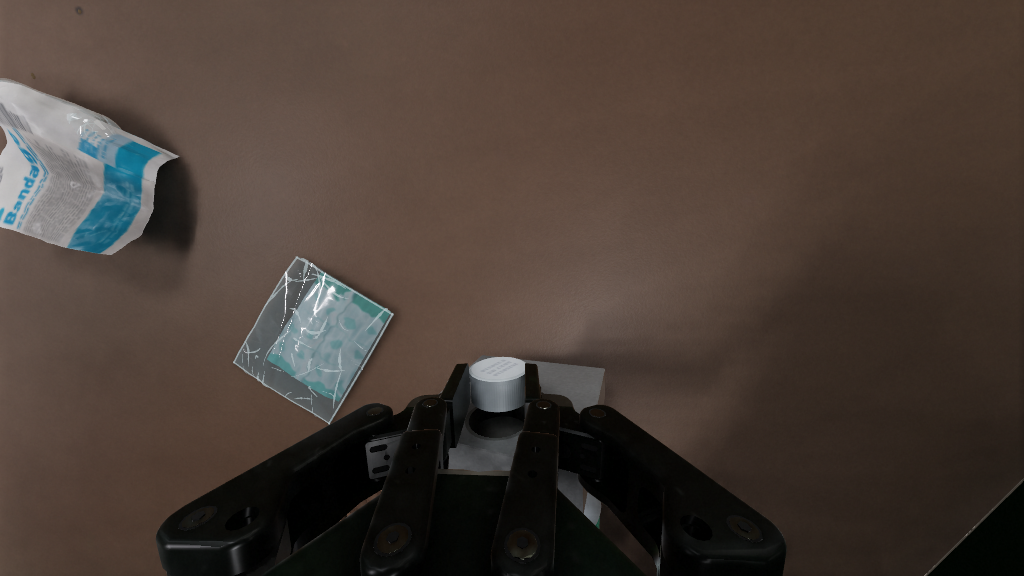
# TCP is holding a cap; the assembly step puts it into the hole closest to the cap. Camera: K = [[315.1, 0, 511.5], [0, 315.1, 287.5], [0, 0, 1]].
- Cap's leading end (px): (500, 396)
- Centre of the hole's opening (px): (498, 417)
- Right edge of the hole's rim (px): (528, 414)
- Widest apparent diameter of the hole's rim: 60 px
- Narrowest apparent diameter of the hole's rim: 36 px
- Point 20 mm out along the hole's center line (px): (496, 381)
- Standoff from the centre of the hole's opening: 10.1 mm
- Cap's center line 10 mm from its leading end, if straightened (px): (499, 378)
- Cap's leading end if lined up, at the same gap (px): (497, 399)
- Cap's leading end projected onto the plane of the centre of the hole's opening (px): (501, 414)

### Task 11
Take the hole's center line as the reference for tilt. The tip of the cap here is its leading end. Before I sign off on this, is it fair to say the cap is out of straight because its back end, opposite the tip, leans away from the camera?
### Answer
Yes

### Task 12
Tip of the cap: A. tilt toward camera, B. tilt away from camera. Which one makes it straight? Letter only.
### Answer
B

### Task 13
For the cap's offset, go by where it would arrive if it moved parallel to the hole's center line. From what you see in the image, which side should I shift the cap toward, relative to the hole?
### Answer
The left

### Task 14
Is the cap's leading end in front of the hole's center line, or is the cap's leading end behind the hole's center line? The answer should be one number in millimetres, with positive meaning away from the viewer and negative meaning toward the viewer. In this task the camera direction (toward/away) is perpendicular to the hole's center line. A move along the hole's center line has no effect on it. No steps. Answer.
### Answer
3.1

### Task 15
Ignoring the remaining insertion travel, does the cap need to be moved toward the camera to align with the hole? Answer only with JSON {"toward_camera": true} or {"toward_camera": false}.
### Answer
{"toward_camera": true}

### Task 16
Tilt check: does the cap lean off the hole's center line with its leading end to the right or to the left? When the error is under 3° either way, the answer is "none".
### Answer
none
